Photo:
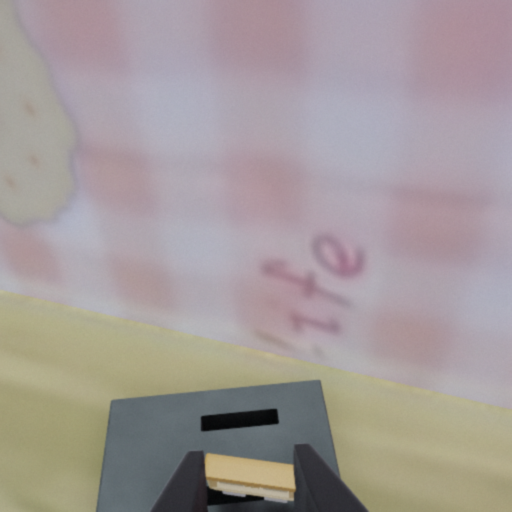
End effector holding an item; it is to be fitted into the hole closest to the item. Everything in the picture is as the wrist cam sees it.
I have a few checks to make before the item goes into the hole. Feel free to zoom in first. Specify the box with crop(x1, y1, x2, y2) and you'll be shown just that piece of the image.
crop(150, 312, 350, 512)
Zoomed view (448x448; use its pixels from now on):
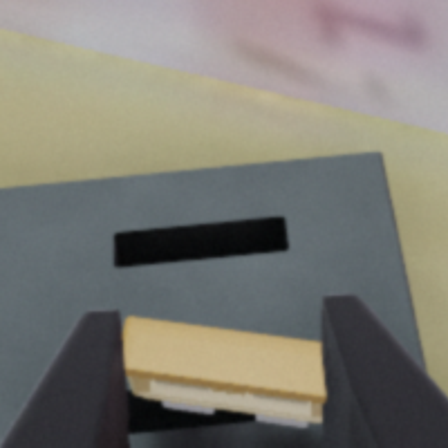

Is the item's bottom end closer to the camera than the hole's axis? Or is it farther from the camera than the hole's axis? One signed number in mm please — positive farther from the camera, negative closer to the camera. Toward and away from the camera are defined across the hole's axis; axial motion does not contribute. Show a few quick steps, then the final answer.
Leading end at [235, 414], hole at [211, 403]
Gap along the axis ≈ 1.7 mm
Pushed straight in, it lands at [236, 422]
Its miss has a component of 22.4 px closer to the camera
Scale that way ≈ 10.05 px/mm
Offset = 22.4 / 10.05 = 2.2 mm
Final answer: -2.2

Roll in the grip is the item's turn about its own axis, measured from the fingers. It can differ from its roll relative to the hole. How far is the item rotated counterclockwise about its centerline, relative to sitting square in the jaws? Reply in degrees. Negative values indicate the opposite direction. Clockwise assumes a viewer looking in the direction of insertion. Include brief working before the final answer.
Across its leading end, its midline runs from [164, 404] to [307, 425]
Square in the fingers, that would run from [163, 420] to [307, 408]
So it's rolled about 12° clockwise
Final answer: -12

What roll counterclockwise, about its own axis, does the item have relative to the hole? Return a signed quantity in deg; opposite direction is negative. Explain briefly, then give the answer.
Across its leading end, its midline runs from [164, 404] to [307, 425]
Matched to the hole, that would run from [163, 422] to [306, 407]
So it's rolled about 13° clockwise
Final answer: -13

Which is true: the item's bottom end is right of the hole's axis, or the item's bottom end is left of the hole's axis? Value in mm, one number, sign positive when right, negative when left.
2.1

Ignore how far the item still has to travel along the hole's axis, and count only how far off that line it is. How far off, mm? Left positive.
-2.1 mm

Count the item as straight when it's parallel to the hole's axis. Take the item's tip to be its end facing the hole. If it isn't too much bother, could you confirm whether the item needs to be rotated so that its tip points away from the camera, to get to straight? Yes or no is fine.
No

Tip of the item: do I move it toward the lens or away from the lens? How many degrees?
Toward the lens, 11°
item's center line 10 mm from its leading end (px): [230, 383]
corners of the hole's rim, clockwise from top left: [114, 392], [305, 372], [310, 415], [115, 435]
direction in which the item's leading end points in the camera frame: [0.04, 0.62, 0.79]
